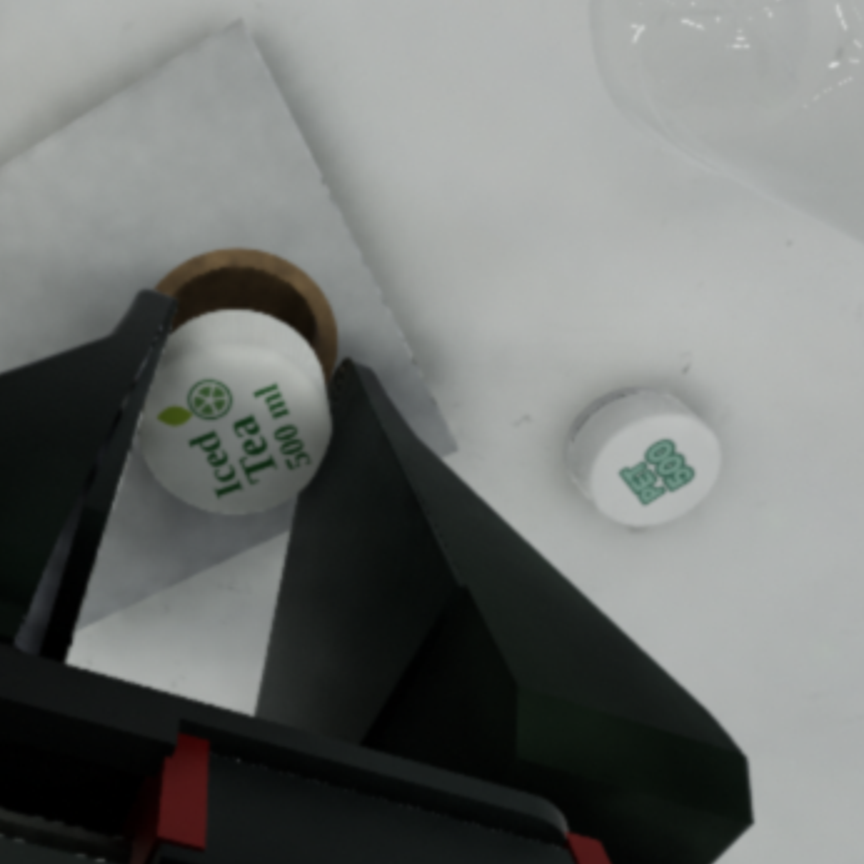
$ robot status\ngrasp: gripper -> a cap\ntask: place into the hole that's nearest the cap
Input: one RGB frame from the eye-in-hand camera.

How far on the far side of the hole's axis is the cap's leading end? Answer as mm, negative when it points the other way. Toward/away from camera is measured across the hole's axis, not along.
+2
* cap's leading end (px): [235, 394]
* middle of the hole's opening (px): [236, 347]
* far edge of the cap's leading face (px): [239, 471]
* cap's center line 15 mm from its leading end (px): [234, 435]
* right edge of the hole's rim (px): [320, 343]
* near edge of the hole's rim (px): [232, 266]
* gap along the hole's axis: 16 mm
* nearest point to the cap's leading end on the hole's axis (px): [238, 382]
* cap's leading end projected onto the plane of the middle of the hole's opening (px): [233, 359]
